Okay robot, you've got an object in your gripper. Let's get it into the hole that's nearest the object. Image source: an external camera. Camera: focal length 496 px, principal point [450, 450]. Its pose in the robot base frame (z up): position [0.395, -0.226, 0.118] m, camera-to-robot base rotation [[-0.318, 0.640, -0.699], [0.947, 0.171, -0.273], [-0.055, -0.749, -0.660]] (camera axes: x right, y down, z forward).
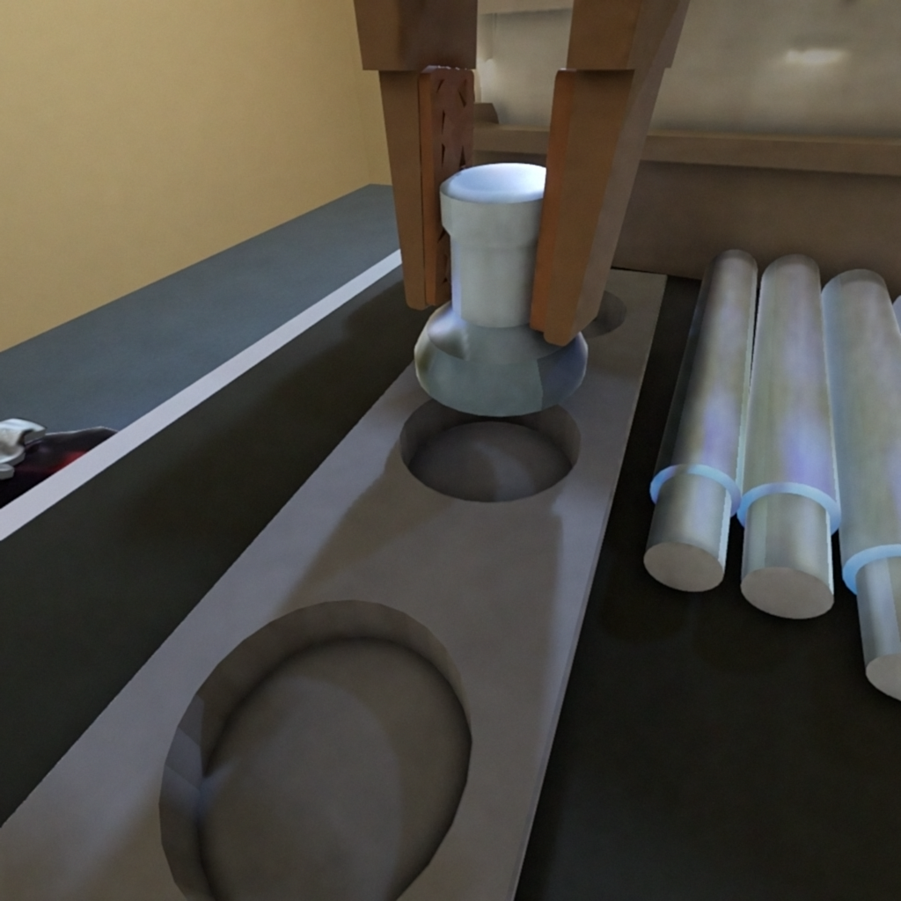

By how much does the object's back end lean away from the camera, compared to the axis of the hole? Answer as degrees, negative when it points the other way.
-1.2
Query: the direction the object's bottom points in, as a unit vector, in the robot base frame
[-0.02, 0.00, -1.00]
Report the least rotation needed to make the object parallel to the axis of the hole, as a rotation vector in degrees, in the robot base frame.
[0, -1, 0]
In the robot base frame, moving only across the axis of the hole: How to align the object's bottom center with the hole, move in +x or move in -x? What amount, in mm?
+x, 10.6 mm
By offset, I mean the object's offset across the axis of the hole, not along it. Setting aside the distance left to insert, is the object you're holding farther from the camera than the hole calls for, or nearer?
Farther
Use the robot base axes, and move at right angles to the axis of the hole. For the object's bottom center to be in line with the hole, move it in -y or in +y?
+y
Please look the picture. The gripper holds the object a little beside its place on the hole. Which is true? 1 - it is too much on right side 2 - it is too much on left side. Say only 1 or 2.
1
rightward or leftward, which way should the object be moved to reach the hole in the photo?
leftward
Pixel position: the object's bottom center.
[499, 364]
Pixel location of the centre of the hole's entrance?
[488, 435]
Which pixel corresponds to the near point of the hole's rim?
[487, 502]
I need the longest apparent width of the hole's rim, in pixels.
182 px
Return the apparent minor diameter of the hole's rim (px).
117 px
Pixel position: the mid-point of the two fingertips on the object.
[498, 308]
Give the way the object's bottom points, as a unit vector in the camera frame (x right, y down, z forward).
[0.06, 0.73, 0.68]
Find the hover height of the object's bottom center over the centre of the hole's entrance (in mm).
10.0 mm
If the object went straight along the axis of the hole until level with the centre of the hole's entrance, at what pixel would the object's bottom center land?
[499, 404]
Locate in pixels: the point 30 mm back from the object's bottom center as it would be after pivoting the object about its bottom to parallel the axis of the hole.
[501, 203]
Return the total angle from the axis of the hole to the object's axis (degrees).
1.2°
